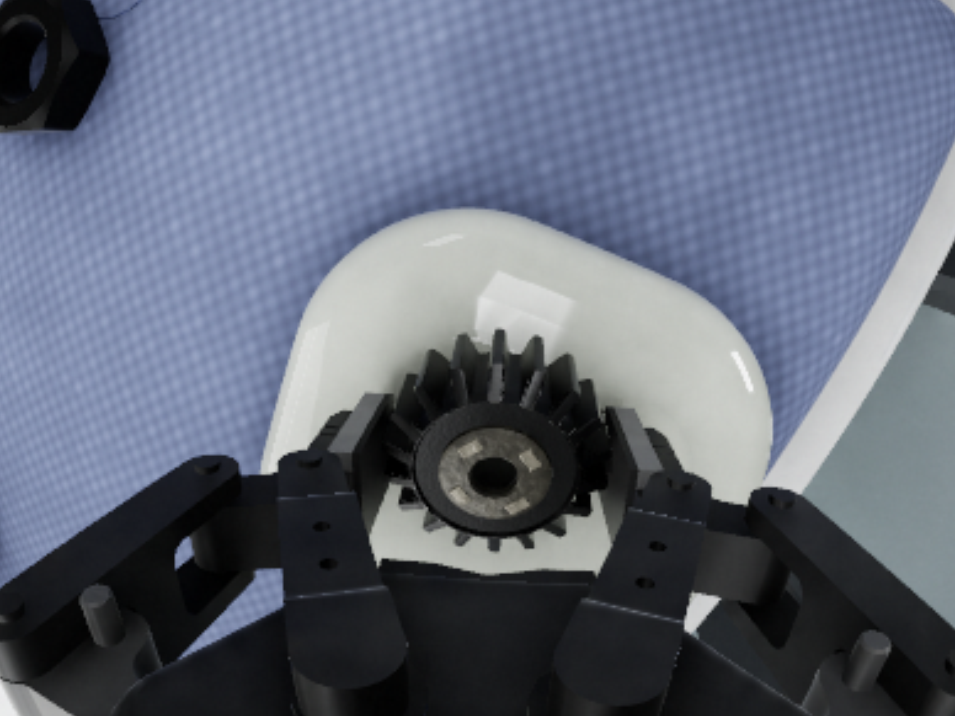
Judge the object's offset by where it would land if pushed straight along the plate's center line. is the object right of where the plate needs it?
no
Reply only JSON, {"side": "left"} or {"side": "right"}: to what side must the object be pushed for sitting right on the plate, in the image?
{"side": "right"}
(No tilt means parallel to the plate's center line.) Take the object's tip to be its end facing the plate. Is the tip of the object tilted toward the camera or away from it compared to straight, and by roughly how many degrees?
Toward the camera, 10°
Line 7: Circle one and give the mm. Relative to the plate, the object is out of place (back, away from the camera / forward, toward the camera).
Forward, toward the camera, 29 mm
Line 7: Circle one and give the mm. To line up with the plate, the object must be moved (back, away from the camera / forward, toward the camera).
Back, away from the camera, 29 mm
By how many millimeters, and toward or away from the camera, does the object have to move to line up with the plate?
29 mm away from the camera.
